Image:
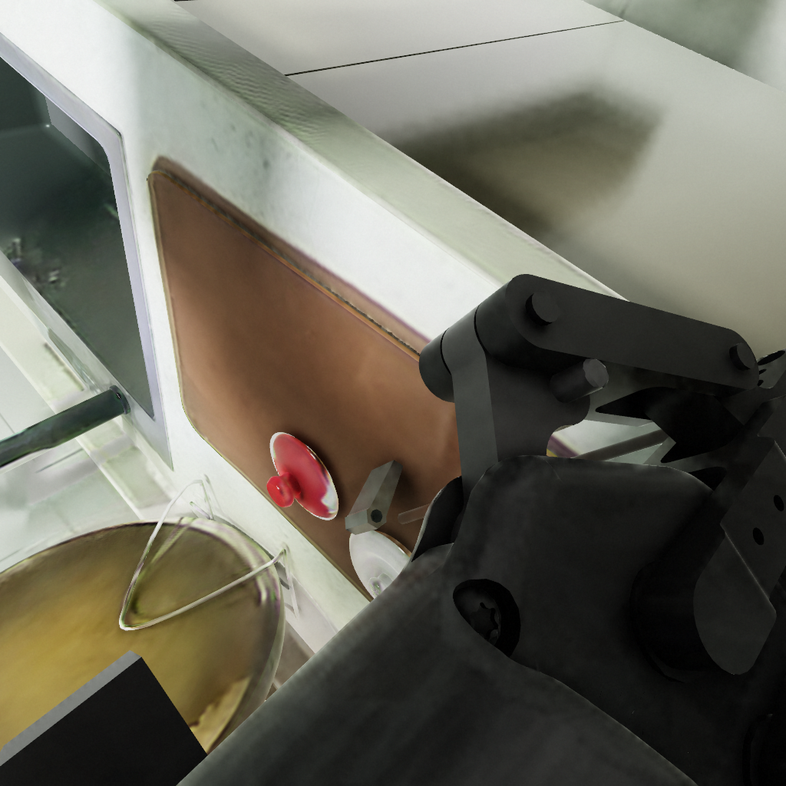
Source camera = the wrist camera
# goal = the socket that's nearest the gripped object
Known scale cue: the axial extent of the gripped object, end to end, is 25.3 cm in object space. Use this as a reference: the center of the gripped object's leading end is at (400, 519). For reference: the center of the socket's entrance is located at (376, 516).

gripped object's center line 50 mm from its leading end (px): (450, 503)
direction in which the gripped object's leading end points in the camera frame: [-0.48, 0.34, 0.81]
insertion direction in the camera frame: [-0.48, 0.32, 0.81]
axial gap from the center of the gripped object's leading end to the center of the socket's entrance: 17 mm
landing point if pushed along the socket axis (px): (386, 523)
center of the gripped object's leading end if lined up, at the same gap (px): (390, 511)

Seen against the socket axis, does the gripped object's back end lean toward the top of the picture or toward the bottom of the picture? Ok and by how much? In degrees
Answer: up, 1°

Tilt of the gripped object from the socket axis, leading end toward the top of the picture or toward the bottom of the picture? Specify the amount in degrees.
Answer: down, 1°

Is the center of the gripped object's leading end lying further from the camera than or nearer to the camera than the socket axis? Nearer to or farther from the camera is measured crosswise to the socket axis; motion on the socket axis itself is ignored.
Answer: further
